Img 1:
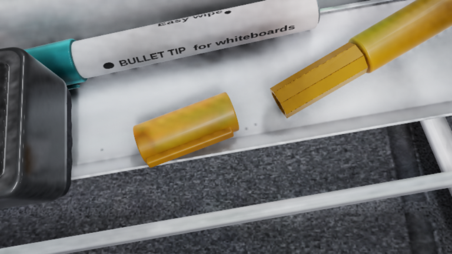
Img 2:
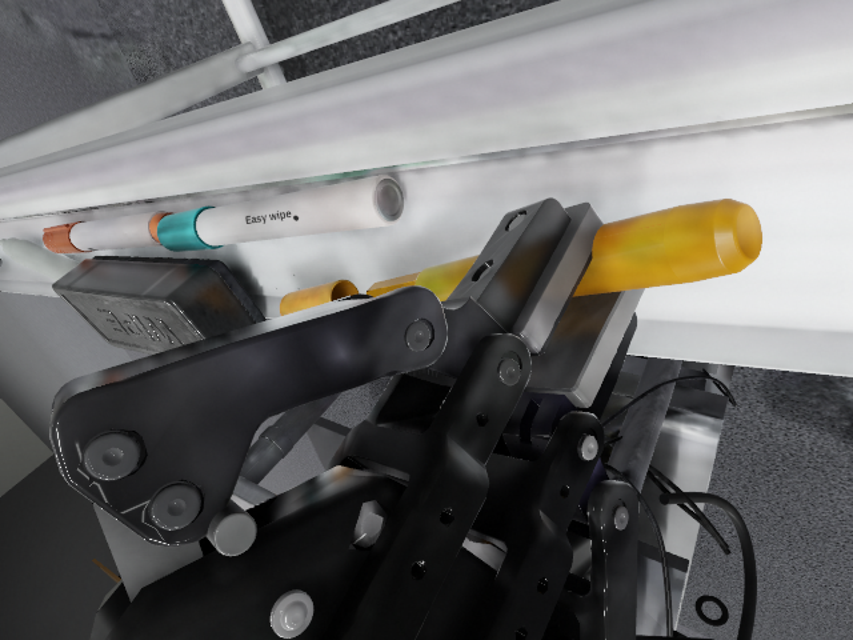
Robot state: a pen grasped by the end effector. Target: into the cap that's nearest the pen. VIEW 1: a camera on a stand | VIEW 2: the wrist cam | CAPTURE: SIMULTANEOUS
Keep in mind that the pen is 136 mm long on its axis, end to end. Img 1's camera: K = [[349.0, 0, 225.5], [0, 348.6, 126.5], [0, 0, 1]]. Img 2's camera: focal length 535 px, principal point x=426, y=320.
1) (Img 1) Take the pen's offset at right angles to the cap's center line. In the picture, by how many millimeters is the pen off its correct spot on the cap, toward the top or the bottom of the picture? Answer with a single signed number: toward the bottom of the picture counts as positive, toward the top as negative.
+3 mm
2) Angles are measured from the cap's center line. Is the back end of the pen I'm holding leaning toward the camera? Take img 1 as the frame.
Yes.
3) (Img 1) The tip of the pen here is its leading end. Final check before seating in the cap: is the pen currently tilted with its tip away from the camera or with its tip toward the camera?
It is tilted with its tip 8° away from the camera.
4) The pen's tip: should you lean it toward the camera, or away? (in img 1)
toward
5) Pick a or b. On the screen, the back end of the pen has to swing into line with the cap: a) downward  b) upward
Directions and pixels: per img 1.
a
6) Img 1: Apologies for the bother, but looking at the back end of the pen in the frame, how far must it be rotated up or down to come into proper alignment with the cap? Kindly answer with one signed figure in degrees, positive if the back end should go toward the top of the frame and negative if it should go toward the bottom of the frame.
-11°
